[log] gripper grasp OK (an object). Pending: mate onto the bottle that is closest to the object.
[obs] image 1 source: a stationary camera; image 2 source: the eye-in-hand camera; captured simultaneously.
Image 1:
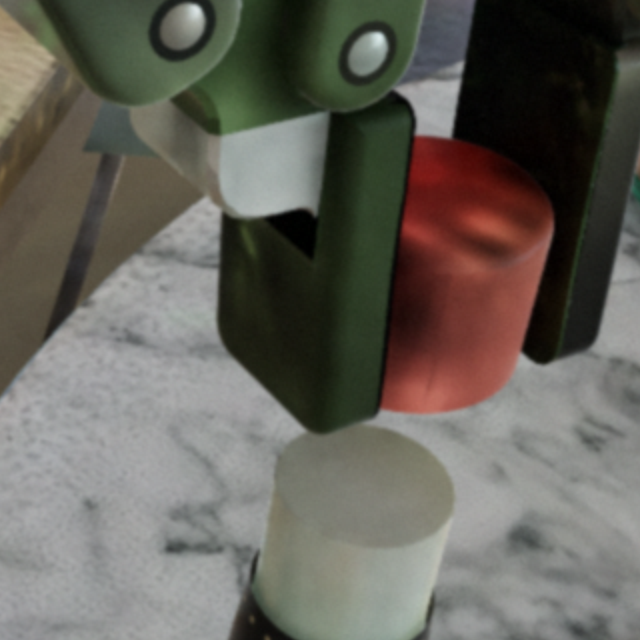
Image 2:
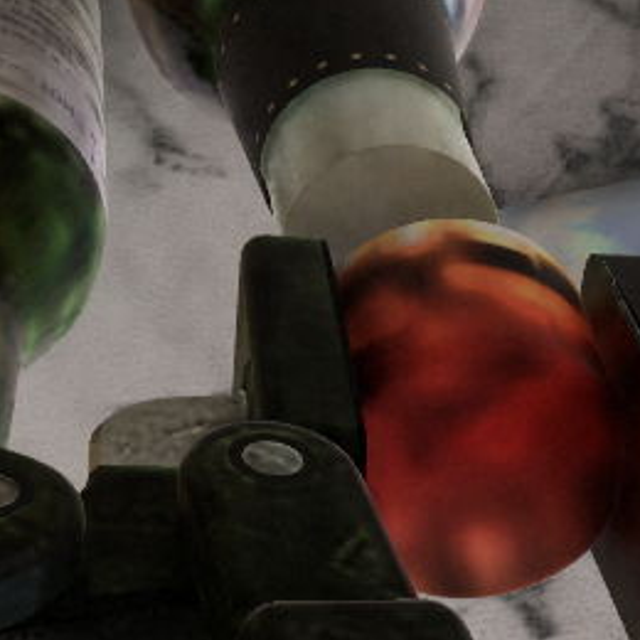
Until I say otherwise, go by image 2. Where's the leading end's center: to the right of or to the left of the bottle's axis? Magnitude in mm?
right, 1.7 mm
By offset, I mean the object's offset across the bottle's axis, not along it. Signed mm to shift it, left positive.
1.7 mm
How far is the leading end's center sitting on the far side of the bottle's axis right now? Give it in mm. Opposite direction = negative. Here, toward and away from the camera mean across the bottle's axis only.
-0.1
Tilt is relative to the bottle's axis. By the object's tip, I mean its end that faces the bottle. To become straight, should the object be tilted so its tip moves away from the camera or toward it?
It should be tilted so its tip moves toward the camera.
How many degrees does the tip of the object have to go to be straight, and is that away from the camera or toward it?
2°, toward the camera
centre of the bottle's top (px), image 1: (365,482)
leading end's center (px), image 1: (403,339)
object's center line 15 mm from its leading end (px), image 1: (423,226)
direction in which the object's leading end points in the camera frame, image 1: [-0.08, 0.77, 0.64]
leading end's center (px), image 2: (443,344)
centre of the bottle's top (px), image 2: (391,242)
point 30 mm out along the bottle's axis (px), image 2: (444,413)
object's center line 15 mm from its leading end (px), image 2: (467,438)
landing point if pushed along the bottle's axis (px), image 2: (407,236)
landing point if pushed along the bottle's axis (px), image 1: (372,475)
